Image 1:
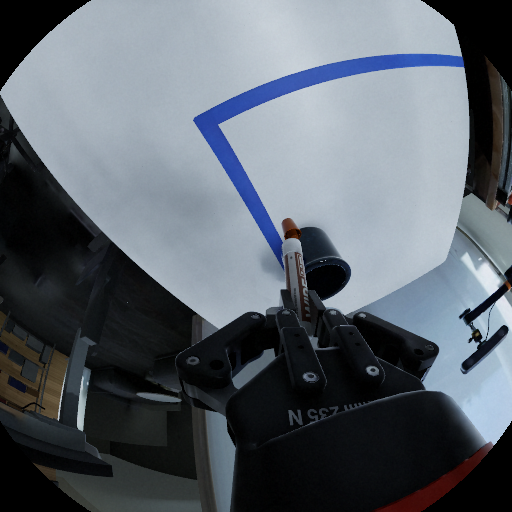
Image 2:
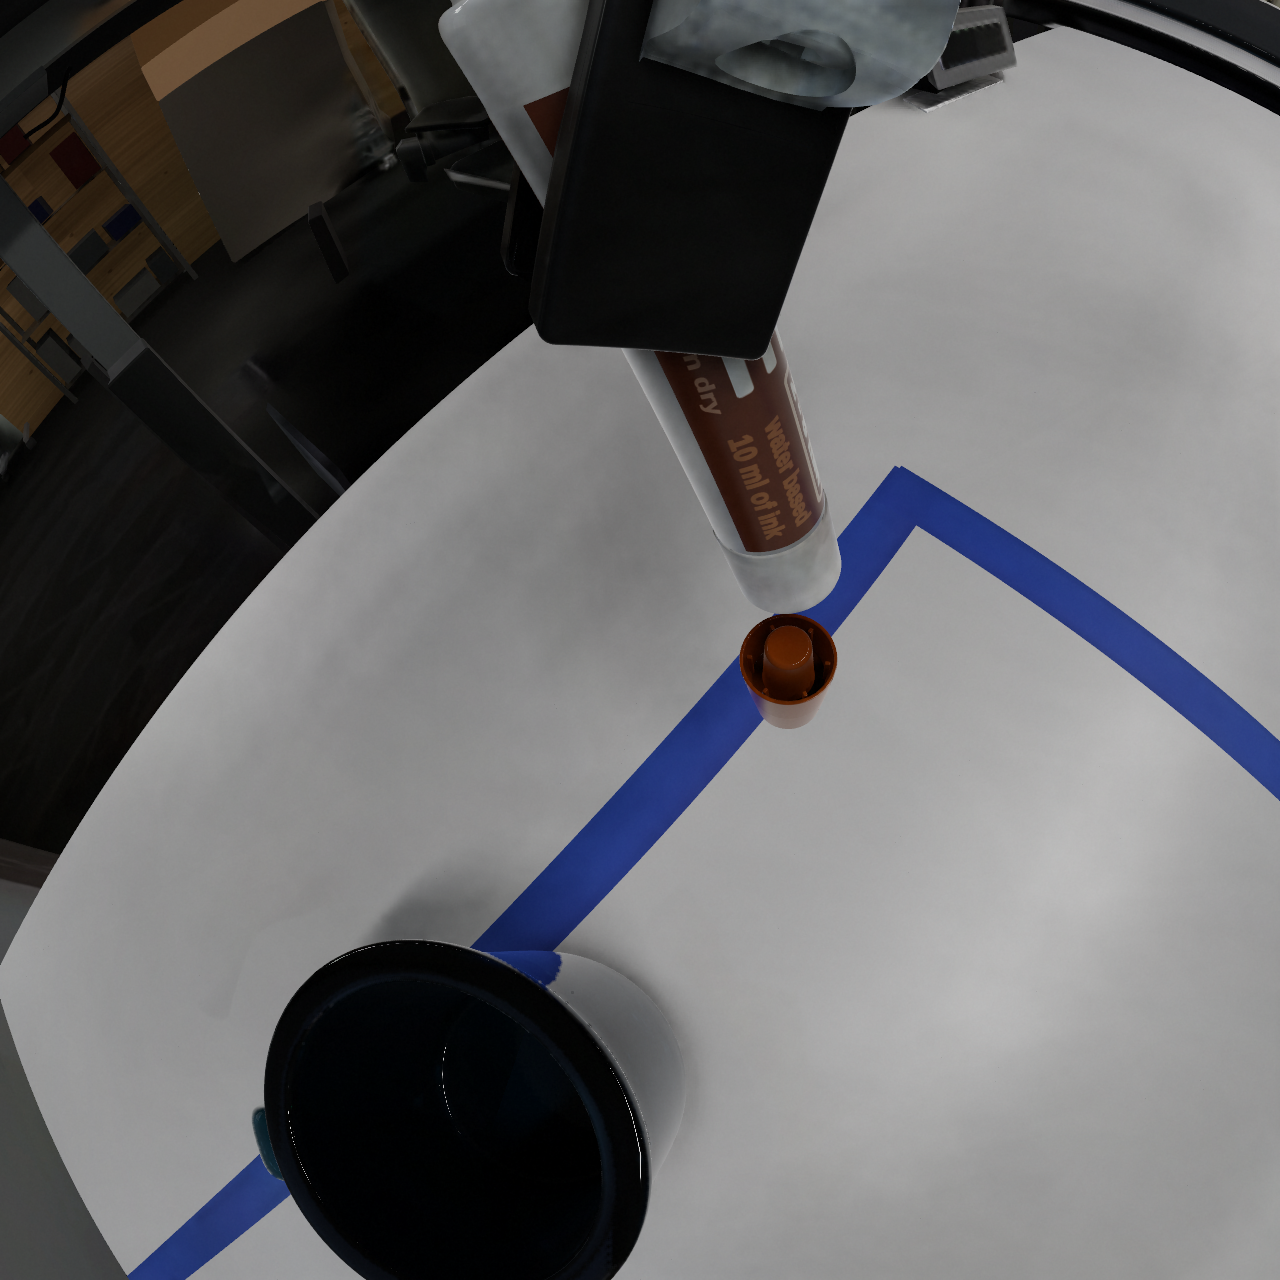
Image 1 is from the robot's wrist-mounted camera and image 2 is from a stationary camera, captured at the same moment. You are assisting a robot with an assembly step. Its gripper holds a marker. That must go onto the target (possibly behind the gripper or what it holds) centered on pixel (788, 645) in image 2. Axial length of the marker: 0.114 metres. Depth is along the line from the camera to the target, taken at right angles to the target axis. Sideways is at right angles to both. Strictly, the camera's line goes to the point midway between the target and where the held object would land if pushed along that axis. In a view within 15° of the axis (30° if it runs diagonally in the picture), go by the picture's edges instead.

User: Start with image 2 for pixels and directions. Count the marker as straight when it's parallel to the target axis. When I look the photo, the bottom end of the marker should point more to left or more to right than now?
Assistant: left
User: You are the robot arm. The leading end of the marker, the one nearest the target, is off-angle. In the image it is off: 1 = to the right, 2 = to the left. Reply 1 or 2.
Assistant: 1
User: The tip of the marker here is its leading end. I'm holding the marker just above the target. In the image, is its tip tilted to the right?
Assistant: Yes
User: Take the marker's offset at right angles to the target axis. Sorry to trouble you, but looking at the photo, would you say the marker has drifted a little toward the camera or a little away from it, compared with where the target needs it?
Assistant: away
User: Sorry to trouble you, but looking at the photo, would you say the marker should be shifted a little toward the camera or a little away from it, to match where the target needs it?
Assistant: toward
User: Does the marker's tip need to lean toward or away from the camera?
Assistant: It needs to lean away from the camera.
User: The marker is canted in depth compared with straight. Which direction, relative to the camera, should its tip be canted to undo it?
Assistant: Away from the camera
